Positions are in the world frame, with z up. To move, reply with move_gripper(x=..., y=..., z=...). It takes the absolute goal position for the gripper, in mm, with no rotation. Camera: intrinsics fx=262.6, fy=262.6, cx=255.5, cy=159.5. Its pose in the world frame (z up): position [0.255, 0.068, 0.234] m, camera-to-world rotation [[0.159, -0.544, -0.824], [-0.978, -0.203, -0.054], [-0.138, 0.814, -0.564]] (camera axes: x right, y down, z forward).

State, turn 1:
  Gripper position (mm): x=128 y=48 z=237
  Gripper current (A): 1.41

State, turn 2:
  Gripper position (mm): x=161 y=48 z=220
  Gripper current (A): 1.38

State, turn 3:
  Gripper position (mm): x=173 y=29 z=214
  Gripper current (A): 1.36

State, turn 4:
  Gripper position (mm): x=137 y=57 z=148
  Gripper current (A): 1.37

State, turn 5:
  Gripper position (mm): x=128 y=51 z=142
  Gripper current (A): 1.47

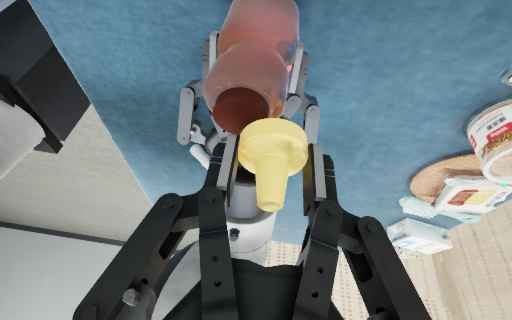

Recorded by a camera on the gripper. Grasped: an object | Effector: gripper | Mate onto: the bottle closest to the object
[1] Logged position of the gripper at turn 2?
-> x=161 y=48 z=220
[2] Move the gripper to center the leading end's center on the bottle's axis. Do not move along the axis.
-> move_gripper(x=126, y=74, z=142)
